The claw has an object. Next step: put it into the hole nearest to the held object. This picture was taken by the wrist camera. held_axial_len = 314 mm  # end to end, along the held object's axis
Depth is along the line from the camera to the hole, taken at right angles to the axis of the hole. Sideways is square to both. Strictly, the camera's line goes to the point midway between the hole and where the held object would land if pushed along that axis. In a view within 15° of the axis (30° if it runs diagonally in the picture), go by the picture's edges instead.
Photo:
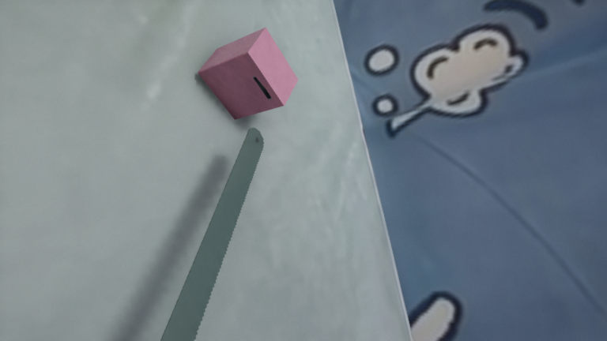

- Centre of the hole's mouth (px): (262, 87)
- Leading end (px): (259, 131)
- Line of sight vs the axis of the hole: 44.0°
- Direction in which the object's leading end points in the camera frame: [0.17, -0.70, 0.69]
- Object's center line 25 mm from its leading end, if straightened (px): (237, 170)
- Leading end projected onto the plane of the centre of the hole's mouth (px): (273, 105)
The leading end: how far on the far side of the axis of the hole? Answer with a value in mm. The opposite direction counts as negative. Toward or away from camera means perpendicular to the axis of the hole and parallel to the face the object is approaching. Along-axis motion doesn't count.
6
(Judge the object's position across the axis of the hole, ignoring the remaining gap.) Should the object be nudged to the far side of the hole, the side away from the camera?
No
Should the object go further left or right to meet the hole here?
left
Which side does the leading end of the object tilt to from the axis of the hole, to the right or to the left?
Left
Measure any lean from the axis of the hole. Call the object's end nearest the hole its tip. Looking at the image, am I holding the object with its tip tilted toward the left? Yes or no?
Yes
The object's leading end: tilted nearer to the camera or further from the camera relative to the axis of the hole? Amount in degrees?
7.2° further
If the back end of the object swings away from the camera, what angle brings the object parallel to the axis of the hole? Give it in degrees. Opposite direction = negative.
7.2
